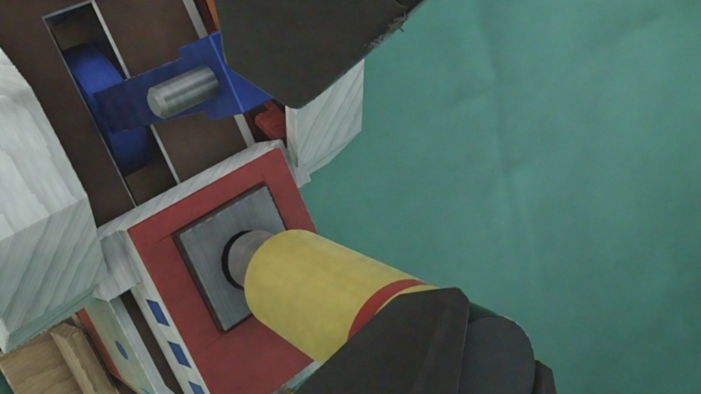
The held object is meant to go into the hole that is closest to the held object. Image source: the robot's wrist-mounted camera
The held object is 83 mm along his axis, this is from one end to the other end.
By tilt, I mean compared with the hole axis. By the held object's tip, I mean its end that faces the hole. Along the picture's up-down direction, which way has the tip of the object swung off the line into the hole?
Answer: Upward

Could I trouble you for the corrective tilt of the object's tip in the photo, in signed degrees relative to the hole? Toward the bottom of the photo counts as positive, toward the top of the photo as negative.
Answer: +11°

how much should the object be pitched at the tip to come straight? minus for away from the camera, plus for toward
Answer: +3°

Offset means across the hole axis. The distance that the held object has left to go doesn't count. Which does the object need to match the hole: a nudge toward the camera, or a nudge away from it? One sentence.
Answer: It needs a nudge away from the camera.

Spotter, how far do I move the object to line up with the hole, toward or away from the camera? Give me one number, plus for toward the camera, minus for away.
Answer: -1.6 mm

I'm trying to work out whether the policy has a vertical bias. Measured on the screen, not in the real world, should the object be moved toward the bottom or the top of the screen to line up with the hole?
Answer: Bottom

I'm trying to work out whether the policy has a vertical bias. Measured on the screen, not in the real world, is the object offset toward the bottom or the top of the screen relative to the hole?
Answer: Top

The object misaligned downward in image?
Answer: No
